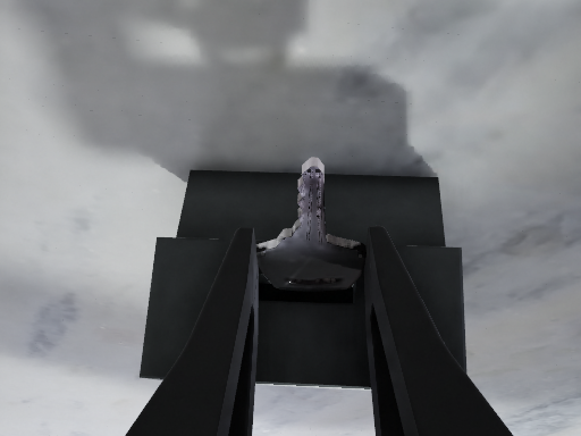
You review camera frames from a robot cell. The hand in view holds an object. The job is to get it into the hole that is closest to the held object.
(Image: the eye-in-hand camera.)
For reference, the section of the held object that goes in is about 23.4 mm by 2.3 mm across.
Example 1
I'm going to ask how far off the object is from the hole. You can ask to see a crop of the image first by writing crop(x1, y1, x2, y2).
crop(190, 140, 420, 370)
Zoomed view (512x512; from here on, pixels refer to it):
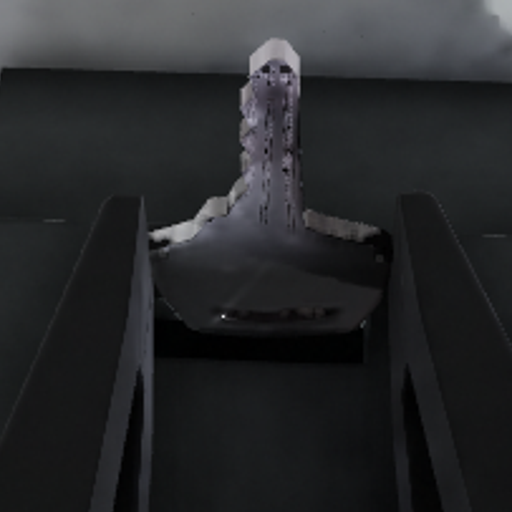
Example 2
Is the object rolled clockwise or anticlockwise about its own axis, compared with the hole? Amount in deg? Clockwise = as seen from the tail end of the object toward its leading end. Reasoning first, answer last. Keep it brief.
Across its leading end, its midline runs from (192, 327) to (347, 330)
Matched to the hole, that would run from (192, 325) to (347, 332)
So it's rolled about 2° anticlockwise
So: 2 deg anticlockwise
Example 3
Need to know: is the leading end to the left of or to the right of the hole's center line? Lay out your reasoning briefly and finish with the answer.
Leading end at (270, 328), hole at (241, 331)
Gap along the axis ≈ 1.8 mm
Pushed straight in, it lands at (270, 331)
Its miss has a component of 28.6 px to the right
Scale that way ≈ 9.23 px/mm
Offset = 28.6 / 9.23 = 3.1 mm
So: Right
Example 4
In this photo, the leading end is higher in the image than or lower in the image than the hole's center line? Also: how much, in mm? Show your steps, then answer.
Leading end at (270, 328), hole at (241, 331)
Gap along the axis ≈ 1.8 mm
Pushed straight in, it lands at (270, 331)
Its miss has a component of 1.0 px toward the bottom of the picture
Scale that way ≈ 9.15 px/mm
Offset = 1.0 / 9.15 = 0.1 mm
So: 0.1 mm lower
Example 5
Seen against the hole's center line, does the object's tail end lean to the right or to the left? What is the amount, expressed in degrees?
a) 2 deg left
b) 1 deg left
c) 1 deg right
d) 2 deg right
d
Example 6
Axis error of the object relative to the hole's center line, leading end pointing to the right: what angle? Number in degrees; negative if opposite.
-2
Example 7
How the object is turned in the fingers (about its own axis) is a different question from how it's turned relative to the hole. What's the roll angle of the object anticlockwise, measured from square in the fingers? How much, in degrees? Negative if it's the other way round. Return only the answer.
-2
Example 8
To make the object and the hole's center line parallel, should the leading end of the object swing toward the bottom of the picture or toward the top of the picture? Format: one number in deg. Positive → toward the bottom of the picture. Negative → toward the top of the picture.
-17
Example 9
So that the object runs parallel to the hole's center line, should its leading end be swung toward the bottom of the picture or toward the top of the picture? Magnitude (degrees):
17 deg up
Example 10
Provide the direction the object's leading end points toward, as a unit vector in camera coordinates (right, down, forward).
[0.02, 0.57, 0.82]
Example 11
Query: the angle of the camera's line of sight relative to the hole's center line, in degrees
11
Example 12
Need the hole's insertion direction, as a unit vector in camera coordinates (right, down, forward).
[0.05, 0.30, 0.95]
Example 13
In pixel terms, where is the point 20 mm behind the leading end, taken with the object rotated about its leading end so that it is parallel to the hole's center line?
(266, 288)
